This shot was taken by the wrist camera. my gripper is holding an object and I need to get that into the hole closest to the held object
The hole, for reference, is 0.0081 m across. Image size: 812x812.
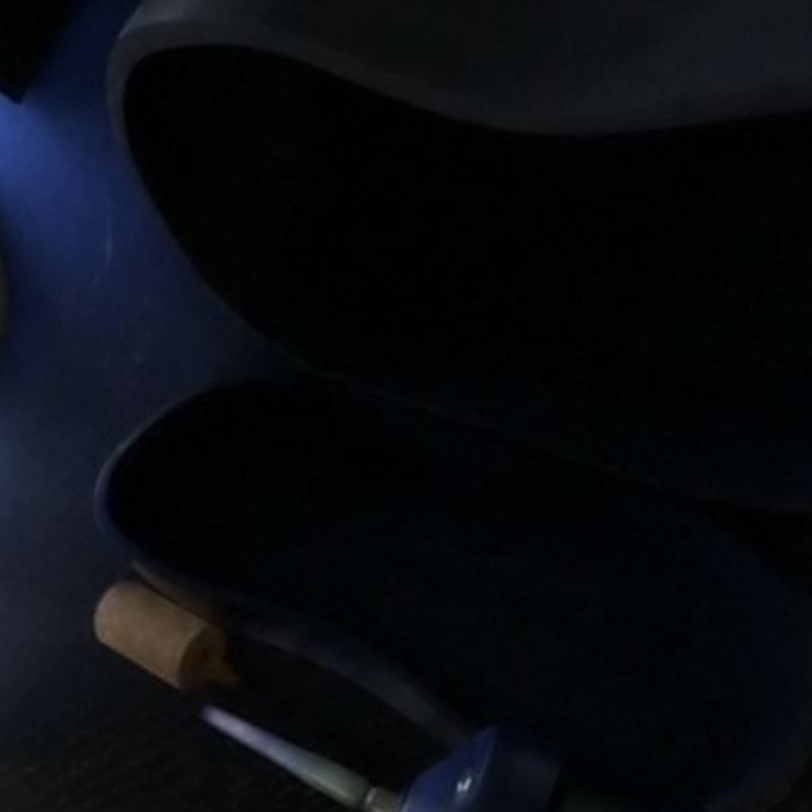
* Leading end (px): (203, 710)
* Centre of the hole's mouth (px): (202, 660)
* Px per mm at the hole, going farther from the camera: 1.6
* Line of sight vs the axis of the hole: 60°
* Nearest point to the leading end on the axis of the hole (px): (210, 665)
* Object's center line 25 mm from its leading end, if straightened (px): (262, 747)
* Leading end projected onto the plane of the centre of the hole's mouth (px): (195, 705)

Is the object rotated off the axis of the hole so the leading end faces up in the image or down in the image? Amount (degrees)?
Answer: 3° down

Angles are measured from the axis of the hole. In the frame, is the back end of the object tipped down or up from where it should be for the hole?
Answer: up

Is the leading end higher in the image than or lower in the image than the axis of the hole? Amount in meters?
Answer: 0.0139 m lower

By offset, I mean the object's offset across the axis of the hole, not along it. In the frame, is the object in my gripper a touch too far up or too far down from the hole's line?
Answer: down

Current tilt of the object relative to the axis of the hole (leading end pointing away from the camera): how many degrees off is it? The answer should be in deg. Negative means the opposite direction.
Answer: -3

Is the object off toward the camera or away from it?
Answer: away

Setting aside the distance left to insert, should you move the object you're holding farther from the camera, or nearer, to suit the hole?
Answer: Nearer
